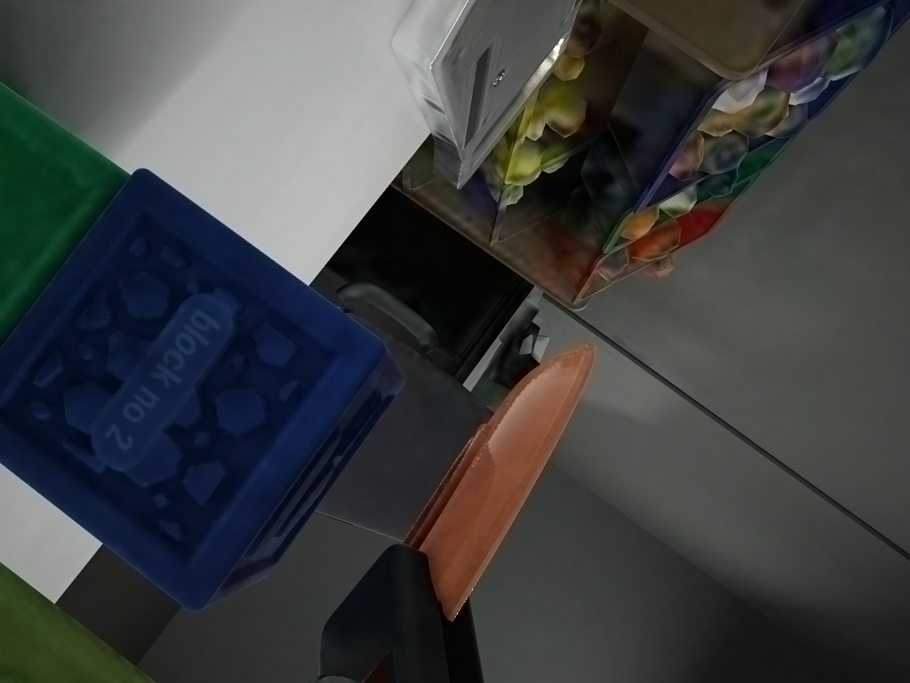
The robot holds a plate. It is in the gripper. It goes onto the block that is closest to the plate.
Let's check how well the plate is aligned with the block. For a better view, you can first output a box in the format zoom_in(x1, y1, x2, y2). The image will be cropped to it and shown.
zoom_in(100, 133, 650, 683)
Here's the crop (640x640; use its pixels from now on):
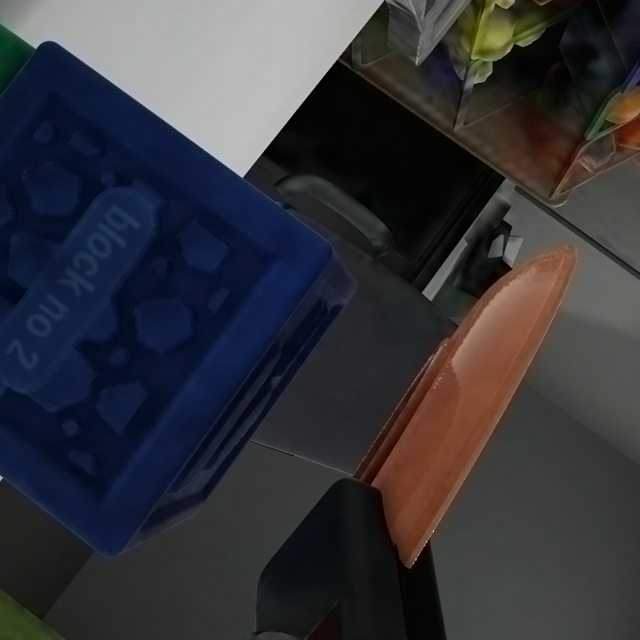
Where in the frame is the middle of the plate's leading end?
(356, 476)
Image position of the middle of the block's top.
(256, 404)
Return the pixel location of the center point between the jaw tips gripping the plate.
(338, 543)
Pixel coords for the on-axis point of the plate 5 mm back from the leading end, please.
(383, 493)
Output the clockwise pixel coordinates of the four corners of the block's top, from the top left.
(339, 252), (363, 285), (193, 520), (108, 567)
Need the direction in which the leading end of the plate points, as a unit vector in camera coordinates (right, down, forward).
[-0.84, -0.54, 0.04]
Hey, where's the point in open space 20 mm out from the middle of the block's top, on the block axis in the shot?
(356, 477)
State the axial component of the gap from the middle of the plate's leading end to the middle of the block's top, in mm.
19.9 mm
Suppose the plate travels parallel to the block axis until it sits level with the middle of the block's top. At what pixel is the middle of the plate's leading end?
(255, 401)
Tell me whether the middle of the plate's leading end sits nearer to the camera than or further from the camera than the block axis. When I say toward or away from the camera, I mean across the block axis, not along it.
Nearer
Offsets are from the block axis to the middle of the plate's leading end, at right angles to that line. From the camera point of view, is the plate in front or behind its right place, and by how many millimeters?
In front, 3.8 mm
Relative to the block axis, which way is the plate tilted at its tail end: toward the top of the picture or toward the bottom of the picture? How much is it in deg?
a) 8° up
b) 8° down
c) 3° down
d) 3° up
d
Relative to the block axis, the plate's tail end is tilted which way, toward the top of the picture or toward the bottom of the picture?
Up
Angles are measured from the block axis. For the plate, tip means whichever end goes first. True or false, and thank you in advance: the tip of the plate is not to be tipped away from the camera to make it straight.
False
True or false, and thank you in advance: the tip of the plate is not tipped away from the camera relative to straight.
True
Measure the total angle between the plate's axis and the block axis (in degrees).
4°
